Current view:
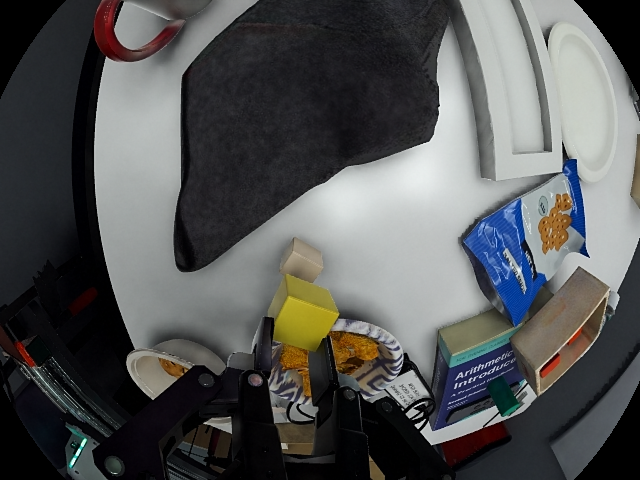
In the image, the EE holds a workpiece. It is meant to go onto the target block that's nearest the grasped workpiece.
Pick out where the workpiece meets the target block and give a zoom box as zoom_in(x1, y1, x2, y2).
zoom_in(230, 210, 380, 360)
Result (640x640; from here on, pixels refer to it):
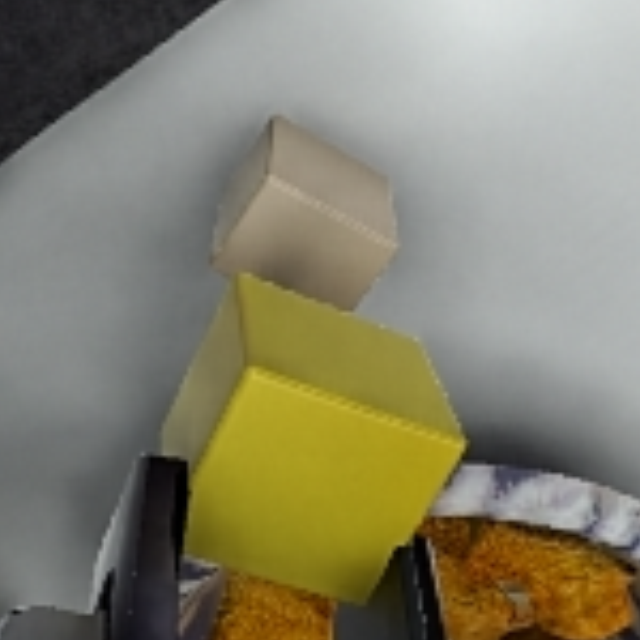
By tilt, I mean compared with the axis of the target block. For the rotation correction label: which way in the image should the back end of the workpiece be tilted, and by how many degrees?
Left, 6°
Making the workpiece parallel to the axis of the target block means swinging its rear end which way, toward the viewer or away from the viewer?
away
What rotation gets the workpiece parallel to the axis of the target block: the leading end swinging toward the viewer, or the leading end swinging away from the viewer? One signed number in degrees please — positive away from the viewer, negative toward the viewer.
-7
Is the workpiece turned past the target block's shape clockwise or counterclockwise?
counterclockwise
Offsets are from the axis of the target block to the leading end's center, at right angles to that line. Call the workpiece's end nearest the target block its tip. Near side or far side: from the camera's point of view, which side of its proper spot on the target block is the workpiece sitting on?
Far side
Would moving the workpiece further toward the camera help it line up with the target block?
Yes
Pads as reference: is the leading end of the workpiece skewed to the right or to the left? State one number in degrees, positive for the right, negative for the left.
0
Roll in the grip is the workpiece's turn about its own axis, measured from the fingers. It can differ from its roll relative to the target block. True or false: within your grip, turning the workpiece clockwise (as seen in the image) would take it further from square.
True
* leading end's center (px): (289, 386)
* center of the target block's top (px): (302, 259)
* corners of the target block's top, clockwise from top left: (266, 173), (401, 248), (336, 337), (205, 268)
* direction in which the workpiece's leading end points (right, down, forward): [-0.14, -0.26, 0.95]
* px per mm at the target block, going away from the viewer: 5.0
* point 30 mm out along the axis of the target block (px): (293, 356)
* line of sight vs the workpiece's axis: 30°
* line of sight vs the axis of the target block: 30°
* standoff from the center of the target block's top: 34.6 mm
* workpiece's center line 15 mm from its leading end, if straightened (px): (283, 451)
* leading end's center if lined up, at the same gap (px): (291, 374)
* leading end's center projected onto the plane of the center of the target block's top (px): (301, 270)
